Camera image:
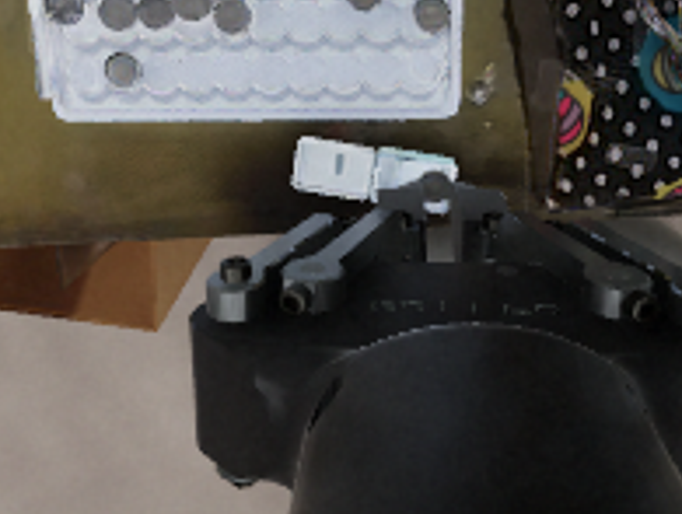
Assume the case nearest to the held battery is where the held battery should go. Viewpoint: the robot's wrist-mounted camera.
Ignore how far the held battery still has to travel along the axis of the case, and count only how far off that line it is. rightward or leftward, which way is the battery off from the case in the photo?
rightward

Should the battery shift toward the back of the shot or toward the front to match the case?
Toward the back

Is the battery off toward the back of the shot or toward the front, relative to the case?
Toward the front

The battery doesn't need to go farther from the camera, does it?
Yes, it does.
